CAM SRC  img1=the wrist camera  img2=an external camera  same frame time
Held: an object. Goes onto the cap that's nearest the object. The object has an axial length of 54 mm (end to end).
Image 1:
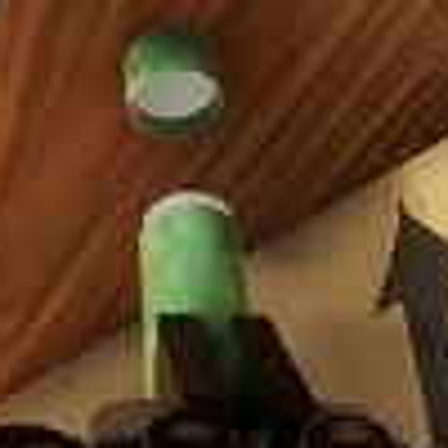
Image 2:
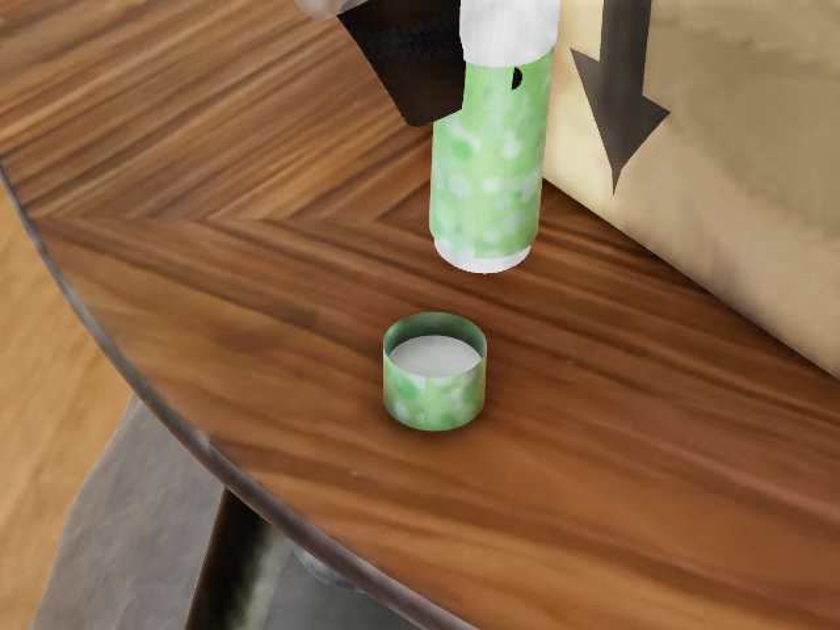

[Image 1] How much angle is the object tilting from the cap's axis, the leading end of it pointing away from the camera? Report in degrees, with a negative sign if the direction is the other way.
-1
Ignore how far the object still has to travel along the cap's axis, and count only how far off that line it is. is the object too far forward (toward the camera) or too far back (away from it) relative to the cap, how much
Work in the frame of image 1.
too far back, 7.5 mm
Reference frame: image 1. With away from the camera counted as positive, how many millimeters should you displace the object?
-7.5 mm
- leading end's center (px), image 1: x=187, y=217
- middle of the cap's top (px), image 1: x=173, y=88
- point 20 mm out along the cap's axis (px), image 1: x=182, y=163
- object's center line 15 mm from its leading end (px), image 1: x=193, y=283
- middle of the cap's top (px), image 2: x=435, y=364
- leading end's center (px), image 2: x=482, y=247
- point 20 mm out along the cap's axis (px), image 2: x=437, y=276
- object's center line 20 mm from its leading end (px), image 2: x=487, y=151
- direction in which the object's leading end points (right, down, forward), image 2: [-0.02, 0.76, 0.65]
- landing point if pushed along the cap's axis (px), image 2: x=477, y=364
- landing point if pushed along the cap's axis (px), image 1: x=175, y=116
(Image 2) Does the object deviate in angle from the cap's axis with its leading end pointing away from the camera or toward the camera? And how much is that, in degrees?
1° away
